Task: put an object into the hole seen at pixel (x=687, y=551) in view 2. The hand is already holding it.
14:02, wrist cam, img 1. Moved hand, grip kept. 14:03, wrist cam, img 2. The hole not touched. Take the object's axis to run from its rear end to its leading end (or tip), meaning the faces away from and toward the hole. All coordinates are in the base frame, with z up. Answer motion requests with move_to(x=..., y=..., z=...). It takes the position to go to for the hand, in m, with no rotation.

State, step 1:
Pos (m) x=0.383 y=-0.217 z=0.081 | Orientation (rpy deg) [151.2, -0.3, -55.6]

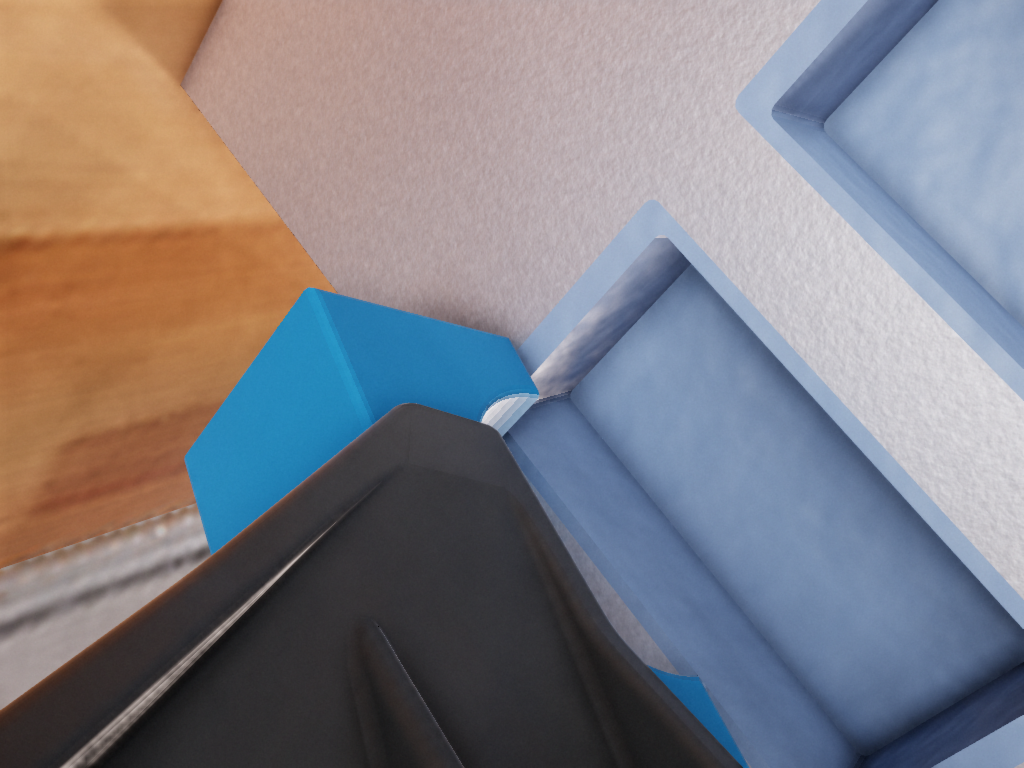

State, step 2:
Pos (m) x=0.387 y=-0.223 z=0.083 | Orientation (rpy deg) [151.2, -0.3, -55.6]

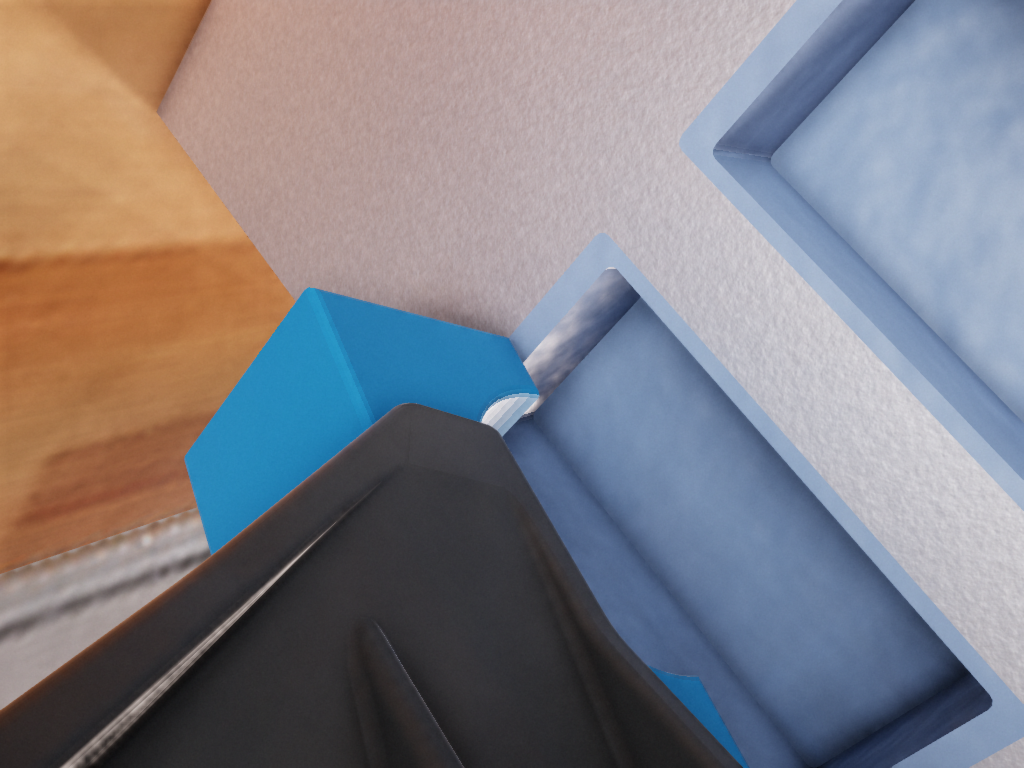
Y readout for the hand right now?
-0.223
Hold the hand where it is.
move_to(x=0.387, y=-0.223, z=0.083)
